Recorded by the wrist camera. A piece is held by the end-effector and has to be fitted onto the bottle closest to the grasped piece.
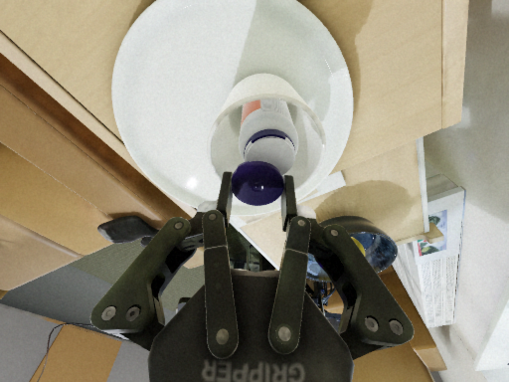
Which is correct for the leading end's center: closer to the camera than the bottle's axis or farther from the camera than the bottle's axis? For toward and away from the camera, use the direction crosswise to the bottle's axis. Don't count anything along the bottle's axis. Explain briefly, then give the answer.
Leading end at [257, 182], bottle at [270, 160]
Gap along the axis ≈ 11.6 mm
Pushed straight on, it lands at [256, 173]
Its miss has a component of 12.2 px farther from the camera
Scale that way ≈ 1.11 px/mm
Offset = 12.2 / 1.11 = 11.0 mm
Answer: Farther
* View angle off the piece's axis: 38°
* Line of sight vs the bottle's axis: 33°
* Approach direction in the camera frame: [0.00, -0.65, 0.76]
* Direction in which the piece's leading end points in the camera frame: [0.03, -0.65, 0.76]
